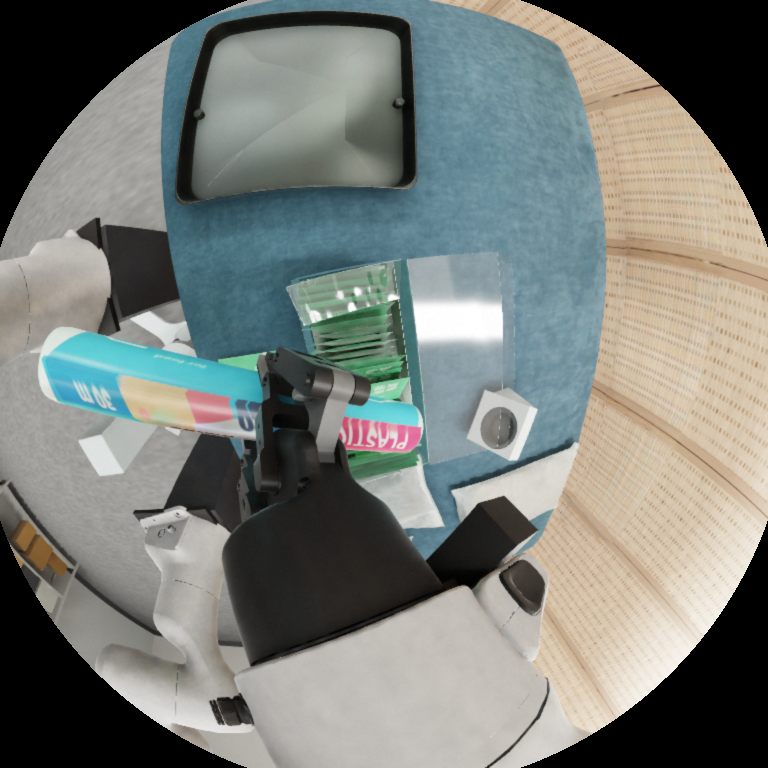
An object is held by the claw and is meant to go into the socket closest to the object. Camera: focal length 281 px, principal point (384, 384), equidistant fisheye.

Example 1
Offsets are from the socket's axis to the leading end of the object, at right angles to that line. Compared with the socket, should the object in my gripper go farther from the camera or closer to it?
It should go farther from the camera.
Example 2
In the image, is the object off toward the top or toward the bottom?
Bottom
